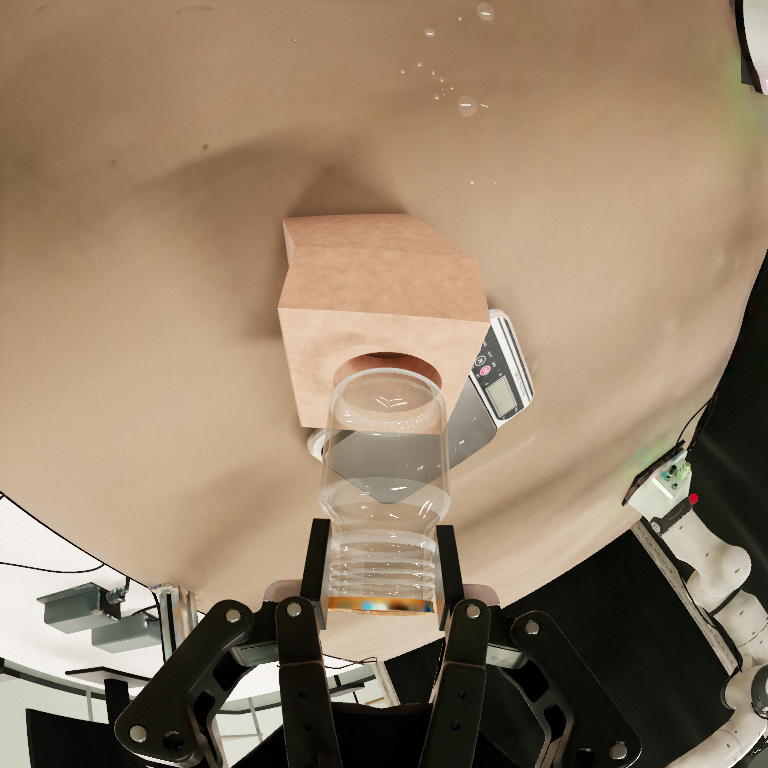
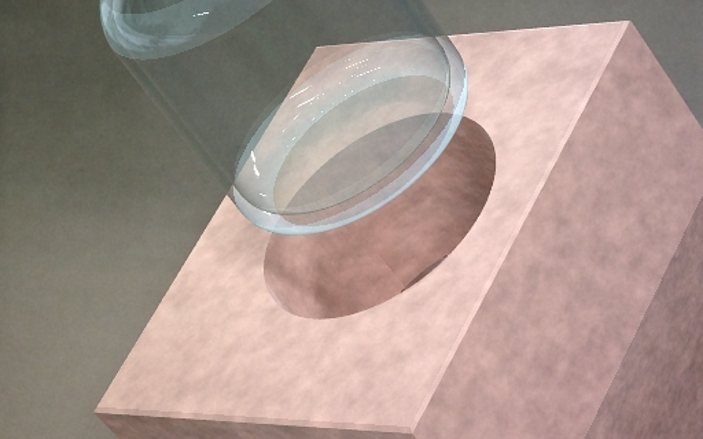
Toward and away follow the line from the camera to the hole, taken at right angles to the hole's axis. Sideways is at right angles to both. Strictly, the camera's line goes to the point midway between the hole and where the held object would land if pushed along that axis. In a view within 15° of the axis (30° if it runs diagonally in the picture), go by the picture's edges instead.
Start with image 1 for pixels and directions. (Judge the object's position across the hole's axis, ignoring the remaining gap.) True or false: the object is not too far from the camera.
True

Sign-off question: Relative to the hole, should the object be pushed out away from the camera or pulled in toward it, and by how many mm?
Out away from the camera, 7 mm

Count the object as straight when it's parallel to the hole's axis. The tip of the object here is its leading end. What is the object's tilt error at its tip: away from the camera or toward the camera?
The tip is off by 3° away from the camera.

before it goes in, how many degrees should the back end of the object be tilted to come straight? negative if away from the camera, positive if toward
-3°

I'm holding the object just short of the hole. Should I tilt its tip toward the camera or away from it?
Toward the camera.

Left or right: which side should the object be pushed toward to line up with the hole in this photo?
left

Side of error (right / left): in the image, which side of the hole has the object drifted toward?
Right

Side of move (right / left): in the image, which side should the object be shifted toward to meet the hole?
Left
